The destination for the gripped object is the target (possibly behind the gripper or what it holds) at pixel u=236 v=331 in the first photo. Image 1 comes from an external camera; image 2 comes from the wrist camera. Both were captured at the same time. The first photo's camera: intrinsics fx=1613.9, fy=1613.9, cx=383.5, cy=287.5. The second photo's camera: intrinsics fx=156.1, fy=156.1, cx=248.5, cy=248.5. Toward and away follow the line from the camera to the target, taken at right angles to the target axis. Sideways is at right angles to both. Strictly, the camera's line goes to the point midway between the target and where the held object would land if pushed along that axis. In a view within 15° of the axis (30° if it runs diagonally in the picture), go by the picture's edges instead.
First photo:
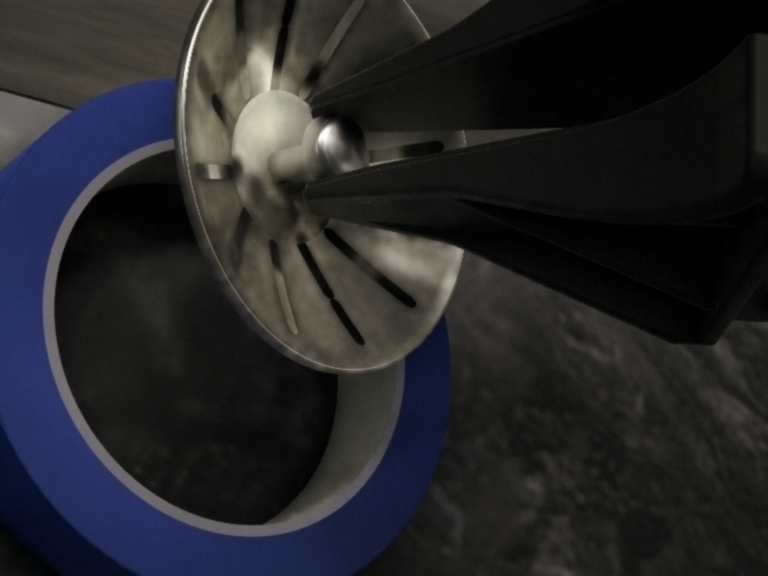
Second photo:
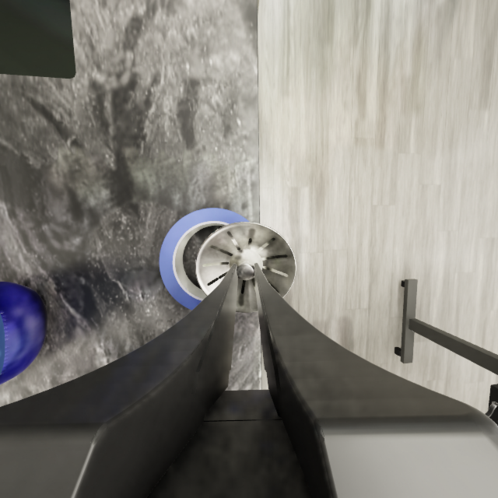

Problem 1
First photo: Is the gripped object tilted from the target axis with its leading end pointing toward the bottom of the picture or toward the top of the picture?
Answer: Up
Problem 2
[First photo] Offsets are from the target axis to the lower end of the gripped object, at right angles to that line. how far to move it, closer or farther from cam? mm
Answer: closer, 17.5 mm
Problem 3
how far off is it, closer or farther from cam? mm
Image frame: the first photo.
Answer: farther, 17.5 mm
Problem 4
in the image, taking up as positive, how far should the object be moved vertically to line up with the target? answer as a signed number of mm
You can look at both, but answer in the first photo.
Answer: -24.1 mm
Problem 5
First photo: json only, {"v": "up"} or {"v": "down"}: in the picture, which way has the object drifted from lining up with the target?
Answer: {"v": "up"}
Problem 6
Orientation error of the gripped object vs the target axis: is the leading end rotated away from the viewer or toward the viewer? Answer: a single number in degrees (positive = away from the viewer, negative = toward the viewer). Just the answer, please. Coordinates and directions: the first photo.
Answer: -10
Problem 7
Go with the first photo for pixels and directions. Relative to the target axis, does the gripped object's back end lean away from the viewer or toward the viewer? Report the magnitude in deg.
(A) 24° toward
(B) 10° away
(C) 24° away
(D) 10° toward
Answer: B
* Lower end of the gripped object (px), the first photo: (277, 169)
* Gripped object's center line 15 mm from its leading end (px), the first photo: (335, 157)
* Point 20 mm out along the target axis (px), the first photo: (290, 305)
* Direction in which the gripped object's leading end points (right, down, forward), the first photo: [-0.77, 0.11, 0.62]
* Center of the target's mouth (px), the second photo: (214, 262)
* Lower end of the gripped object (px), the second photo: (245, 263)
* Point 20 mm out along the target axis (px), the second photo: (212, 266)
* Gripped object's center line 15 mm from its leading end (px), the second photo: (245, 271)
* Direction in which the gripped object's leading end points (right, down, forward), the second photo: [0.00, -0.35, 0.94]
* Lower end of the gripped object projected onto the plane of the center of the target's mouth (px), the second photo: (244, 261)
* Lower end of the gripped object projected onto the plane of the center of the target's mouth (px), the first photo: (242, 190)
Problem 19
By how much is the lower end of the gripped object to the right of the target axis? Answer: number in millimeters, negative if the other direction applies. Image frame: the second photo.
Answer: +29.8
